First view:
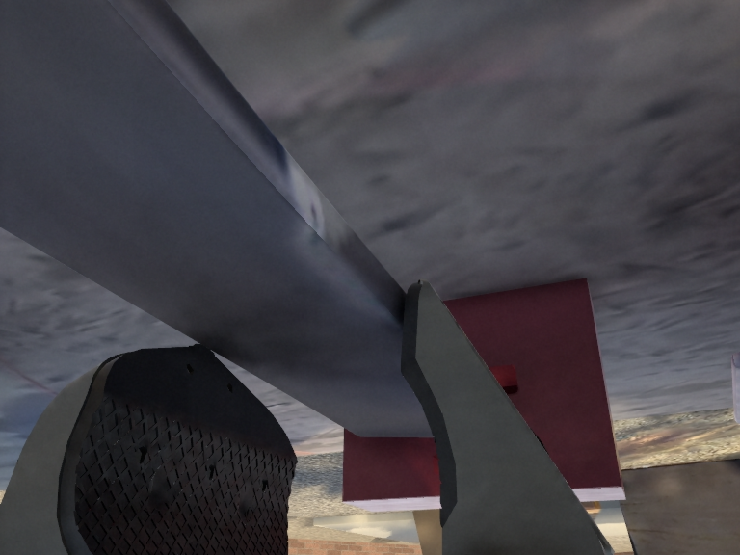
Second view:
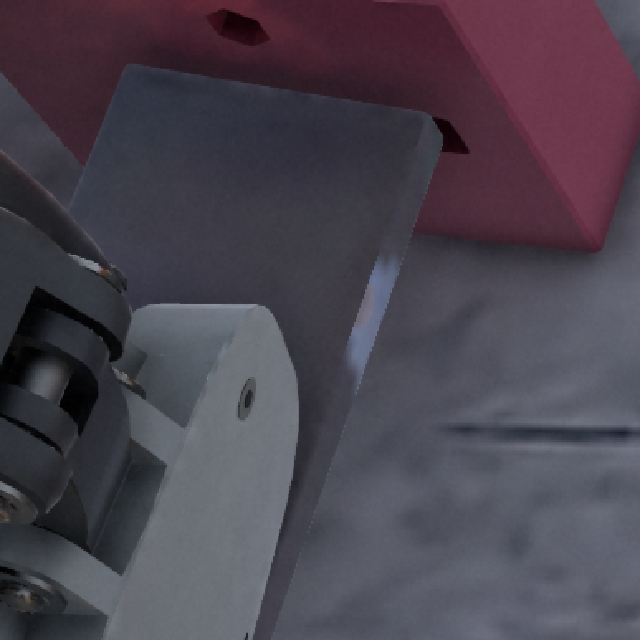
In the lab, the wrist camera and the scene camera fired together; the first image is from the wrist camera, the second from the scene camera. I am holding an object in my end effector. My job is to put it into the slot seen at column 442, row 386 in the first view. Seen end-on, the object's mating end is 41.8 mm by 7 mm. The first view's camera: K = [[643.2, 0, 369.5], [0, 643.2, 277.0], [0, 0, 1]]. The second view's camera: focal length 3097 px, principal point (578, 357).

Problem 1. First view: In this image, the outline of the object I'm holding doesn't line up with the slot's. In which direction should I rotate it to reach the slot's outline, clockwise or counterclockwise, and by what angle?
Counterclockwise, 4.9°.
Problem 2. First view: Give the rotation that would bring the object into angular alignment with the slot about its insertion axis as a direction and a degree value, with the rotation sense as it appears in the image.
anticlockwise 4.9 deg
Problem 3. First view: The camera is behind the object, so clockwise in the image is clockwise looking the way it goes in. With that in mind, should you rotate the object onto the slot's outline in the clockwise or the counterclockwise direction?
Rotate it in the counterclockwise direction.
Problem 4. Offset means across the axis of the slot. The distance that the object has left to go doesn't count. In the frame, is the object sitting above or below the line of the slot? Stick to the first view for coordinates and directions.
Below
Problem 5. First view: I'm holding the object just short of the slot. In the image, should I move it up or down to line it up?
up
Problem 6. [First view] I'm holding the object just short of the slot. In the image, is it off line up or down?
down
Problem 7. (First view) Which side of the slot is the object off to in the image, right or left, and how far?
Left, 3.3 mm
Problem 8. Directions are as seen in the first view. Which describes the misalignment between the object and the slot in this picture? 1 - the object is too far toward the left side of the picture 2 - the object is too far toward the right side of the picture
1
